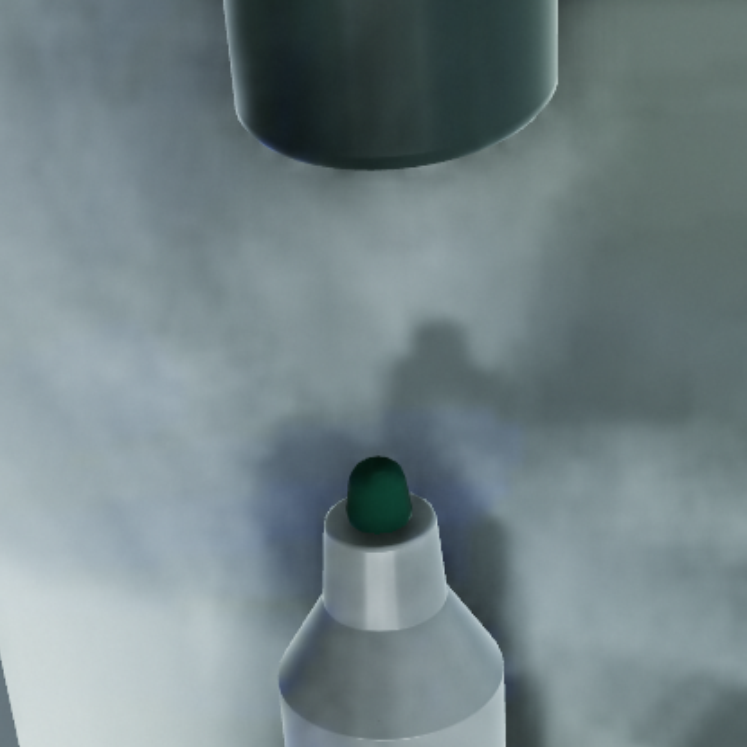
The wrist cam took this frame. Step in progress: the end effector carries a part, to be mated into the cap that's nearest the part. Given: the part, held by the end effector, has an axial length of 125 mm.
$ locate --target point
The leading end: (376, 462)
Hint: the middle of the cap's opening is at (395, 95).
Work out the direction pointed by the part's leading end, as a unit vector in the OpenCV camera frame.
[-0.13, -0.78, -0.61]
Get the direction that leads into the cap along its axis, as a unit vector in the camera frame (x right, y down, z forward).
[-0.14, -0.73, -0.67]
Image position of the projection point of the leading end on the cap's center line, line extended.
(414, 460)
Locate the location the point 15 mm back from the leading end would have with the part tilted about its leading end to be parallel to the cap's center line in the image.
(388, 644)
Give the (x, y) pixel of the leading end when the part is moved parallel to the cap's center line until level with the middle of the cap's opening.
(350, 98)
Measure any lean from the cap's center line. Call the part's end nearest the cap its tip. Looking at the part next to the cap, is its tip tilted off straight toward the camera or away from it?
Its tip is tilted off away from the camera.
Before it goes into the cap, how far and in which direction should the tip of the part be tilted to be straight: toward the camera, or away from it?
4.6° toward the camera
